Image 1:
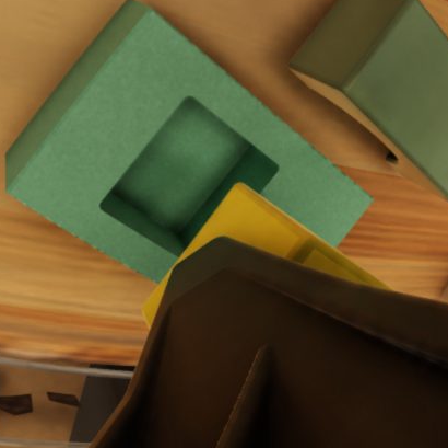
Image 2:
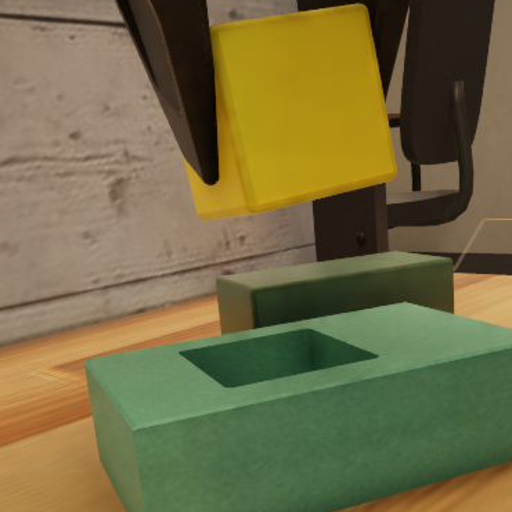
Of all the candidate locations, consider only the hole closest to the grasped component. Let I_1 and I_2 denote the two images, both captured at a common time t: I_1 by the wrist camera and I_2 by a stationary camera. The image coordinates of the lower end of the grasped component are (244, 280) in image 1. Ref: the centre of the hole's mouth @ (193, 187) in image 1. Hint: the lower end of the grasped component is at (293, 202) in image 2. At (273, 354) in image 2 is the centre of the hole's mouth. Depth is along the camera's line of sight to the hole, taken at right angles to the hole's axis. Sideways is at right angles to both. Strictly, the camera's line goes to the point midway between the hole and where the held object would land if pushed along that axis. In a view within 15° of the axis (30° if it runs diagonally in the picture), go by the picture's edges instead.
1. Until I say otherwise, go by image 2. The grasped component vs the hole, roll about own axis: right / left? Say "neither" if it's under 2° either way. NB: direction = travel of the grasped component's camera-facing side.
neither
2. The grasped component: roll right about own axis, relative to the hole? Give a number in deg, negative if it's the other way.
1
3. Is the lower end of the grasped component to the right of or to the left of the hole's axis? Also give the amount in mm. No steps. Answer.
6 mm right
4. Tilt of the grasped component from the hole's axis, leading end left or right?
right
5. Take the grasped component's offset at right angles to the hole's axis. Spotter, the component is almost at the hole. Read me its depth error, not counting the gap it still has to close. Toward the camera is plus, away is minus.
+3 mm
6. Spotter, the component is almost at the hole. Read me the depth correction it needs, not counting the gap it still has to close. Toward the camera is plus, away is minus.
-3 mm
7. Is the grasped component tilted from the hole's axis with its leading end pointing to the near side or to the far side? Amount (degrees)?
1° to the near side
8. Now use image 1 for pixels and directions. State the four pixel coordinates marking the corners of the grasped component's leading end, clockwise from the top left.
(235, 177), (339, 250), (251, 366), (137, 307)
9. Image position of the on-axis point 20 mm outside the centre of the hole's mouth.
(224, 227)
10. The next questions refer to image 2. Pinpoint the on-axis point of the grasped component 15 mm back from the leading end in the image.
(275, 119)
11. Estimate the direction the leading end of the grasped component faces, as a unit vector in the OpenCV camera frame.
[0.22, 0.95, 0.23]
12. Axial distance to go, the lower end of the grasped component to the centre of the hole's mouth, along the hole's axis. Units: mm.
29 mm
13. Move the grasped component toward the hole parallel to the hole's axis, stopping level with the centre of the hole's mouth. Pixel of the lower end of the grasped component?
(305, 354)
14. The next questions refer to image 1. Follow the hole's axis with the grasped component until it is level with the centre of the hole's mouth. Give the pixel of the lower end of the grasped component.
(194, 213)
